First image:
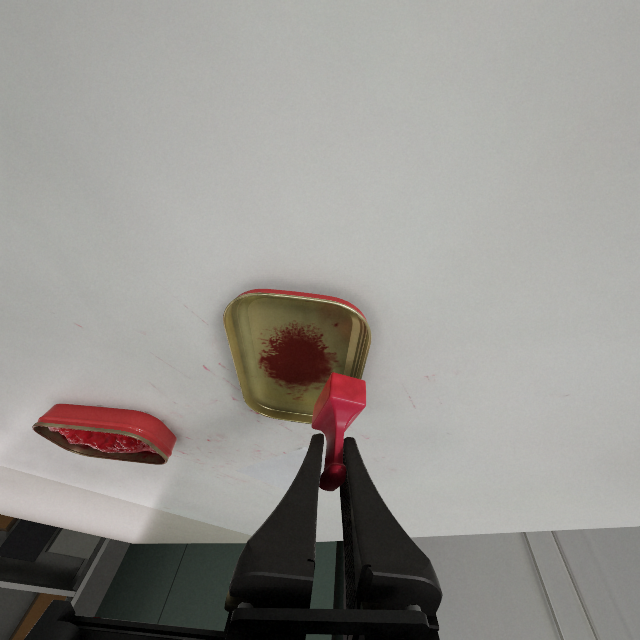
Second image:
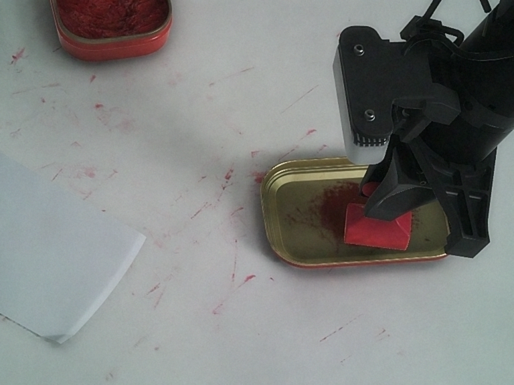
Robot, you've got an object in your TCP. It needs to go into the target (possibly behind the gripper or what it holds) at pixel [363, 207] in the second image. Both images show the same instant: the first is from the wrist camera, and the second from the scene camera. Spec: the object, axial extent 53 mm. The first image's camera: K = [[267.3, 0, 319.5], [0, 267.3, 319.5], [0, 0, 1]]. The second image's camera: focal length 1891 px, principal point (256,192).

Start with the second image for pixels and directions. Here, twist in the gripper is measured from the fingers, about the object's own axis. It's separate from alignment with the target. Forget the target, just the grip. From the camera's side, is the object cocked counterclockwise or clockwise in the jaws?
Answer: clockwise

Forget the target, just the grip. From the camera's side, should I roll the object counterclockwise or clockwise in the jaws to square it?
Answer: counterclockwise

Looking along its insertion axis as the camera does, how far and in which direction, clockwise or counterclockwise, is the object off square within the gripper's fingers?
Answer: It's 13° clockwise off square in the fingers.

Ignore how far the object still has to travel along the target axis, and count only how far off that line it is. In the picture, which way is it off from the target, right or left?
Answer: right

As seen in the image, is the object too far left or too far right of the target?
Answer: Too far right

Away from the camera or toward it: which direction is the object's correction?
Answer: Away from the camera.
